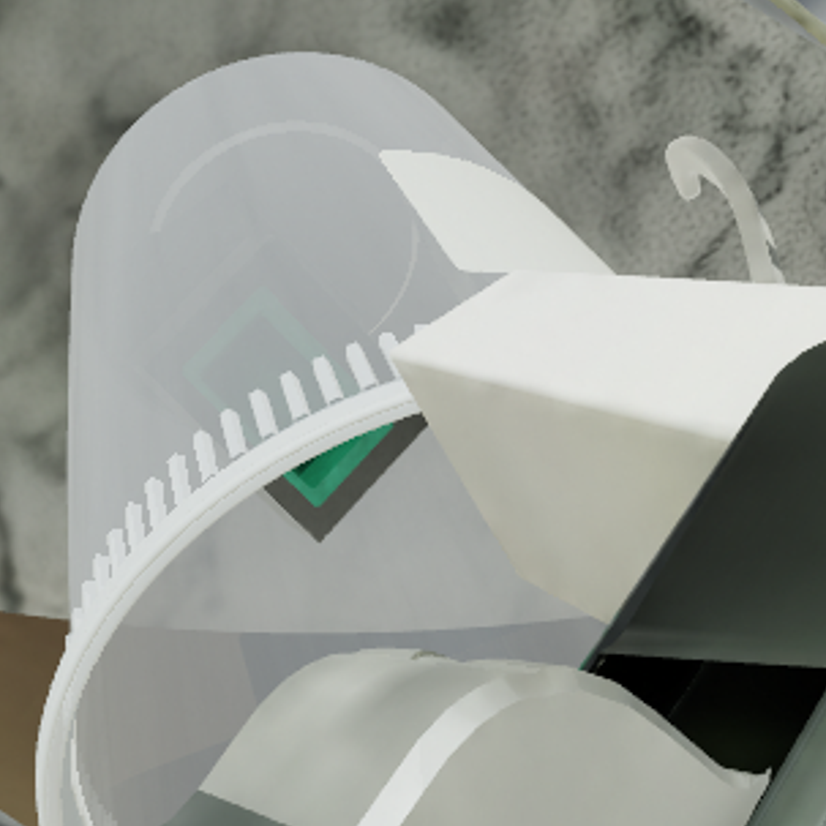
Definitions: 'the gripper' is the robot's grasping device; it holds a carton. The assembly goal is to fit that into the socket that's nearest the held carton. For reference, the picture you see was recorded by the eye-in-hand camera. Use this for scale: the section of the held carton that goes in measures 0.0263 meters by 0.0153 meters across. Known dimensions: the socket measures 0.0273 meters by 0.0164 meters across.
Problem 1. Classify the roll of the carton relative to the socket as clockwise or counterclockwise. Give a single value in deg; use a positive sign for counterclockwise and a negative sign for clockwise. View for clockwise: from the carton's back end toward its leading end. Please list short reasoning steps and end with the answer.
Across its leading end, its midline runs from (452, 469) to (580, 382)
Matched to the socket, that would run from (463, 483) to (570, 368)
So it's rolled about 13° clockwise
Answer: -13

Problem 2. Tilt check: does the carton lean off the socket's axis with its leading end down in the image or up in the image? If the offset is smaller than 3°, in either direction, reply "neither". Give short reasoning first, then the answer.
Leading end at (517, 425)
30 mm back along its center line: (656, 465)
If it were straight, that would be at (663, 457)
The difference has a component of 7.8 px down in the image
At about 12.59 px/mm, that's 7.8 / 12.59 = 0.6 mm
Its back end leans asin(0.6 / 30) = 1° that way, so its leading end points up in the image
Answer: neither

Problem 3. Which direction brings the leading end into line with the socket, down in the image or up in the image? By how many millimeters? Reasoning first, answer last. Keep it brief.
Leading end at (517, 425), socket at (289, 397)
Gap along the axis ≈ 110.3 mm
Pushed straight in, it lands at (257, 367)
Its miss has a component of 31.7 px up in the image
Scale that way ≈ 6.15 px/mm
Offset = 31.7 / 6.15 = 5.2 mm
Answer: down, 5.2 mm

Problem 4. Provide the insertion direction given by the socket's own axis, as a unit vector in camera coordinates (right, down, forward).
[-0.49, -0.06, 0.87]
